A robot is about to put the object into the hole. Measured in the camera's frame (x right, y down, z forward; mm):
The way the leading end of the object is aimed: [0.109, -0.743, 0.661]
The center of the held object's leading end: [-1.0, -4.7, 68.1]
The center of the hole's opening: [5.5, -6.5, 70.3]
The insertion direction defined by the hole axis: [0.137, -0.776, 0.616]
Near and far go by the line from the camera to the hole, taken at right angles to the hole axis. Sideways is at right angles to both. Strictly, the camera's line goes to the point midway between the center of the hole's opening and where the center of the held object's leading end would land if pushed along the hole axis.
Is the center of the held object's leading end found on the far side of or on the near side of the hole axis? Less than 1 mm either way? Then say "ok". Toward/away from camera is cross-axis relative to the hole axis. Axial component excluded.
ok
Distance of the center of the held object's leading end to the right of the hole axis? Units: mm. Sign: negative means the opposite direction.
-6.0
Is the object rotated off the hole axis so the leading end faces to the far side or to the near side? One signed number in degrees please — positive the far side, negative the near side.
+3
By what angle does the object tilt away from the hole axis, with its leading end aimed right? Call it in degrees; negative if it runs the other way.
-1
